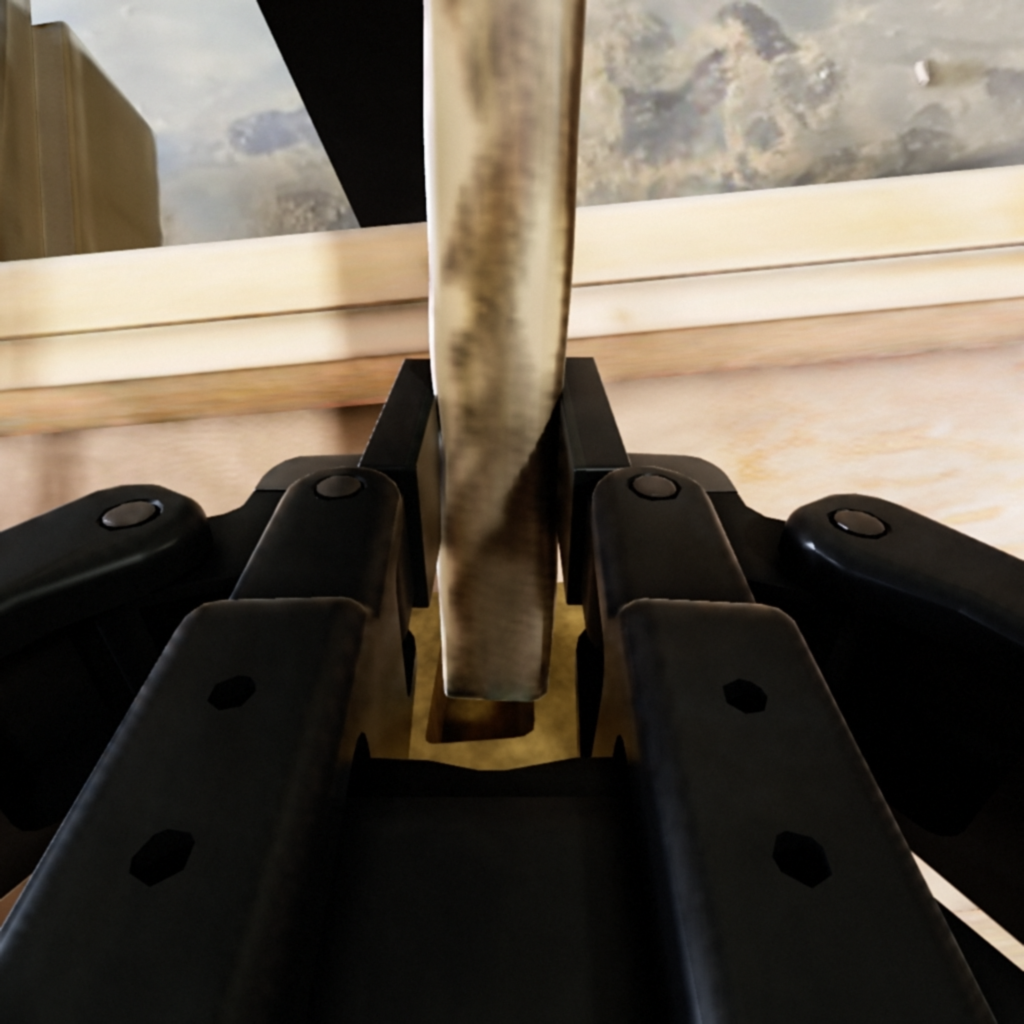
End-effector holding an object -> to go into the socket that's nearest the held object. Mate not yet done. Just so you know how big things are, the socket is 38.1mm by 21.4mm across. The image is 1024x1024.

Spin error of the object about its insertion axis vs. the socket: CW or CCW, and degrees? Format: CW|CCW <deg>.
CW 2.8
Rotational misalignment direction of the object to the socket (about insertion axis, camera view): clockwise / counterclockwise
clockwise
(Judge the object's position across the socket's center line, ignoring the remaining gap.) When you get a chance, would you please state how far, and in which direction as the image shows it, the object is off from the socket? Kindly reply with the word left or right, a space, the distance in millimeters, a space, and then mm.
right 4.7 mm
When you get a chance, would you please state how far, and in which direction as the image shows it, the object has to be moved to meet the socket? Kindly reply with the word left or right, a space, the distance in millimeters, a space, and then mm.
left 4.7 mm
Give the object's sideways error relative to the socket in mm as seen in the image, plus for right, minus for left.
+4.7 mm
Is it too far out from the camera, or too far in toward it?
Too far in toward the camera, 4.3 mm.
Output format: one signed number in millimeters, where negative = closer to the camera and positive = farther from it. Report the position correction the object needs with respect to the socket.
4.3
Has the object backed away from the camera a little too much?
No
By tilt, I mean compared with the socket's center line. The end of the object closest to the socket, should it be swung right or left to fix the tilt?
It should be swung right.
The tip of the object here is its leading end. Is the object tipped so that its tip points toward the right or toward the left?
Its tip points toward the left.
